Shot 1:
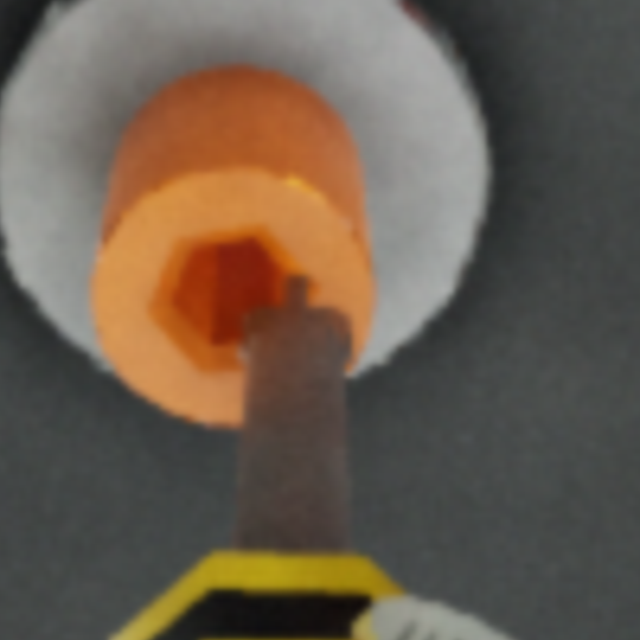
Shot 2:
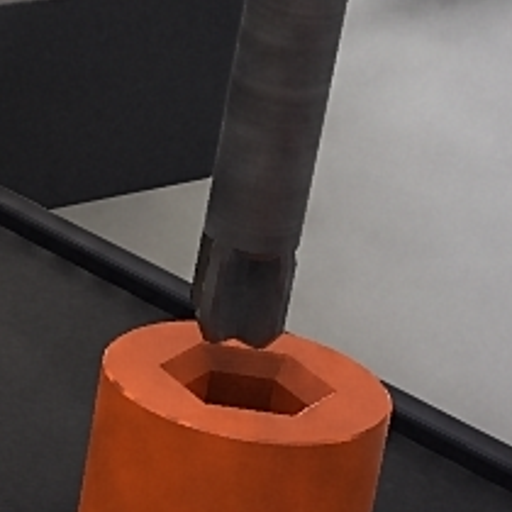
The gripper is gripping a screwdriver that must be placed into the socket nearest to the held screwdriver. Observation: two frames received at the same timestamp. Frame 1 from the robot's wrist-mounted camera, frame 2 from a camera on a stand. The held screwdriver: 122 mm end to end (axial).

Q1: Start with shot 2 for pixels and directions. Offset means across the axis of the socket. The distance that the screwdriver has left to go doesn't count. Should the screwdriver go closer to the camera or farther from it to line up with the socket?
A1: Farther
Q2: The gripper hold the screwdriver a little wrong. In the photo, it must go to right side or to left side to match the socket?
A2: Right side
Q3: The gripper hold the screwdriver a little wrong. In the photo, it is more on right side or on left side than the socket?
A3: Left side
